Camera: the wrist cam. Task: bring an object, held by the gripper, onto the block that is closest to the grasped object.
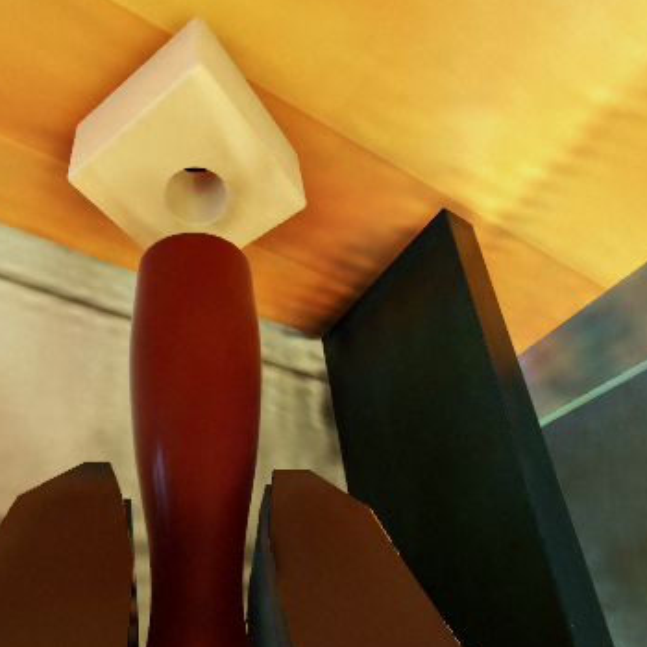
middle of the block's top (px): (190, 194)
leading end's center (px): (195, 272)
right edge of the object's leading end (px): (252, 273)
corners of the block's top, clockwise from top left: (64, 179), (200, 61), (309, 207), (184, 287)
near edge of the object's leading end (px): (194, 229)
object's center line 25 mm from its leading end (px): (196, 419)
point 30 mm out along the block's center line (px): (192, 320)
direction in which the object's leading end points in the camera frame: [-0.04, -0.90, 0.43]
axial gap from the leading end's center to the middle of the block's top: 21 mm
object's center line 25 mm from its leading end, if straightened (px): (197, 405)
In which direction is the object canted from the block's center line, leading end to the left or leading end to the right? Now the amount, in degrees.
0°
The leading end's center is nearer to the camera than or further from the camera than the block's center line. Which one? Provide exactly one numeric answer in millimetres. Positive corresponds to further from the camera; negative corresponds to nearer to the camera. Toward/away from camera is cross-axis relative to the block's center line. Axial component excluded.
0
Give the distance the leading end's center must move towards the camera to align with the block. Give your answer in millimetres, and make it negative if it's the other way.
0
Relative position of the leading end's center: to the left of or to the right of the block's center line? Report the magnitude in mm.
0 mm
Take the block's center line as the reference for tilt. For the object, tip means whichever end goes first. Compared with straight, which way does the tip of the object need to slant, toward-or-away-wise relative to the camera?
Away from the camera
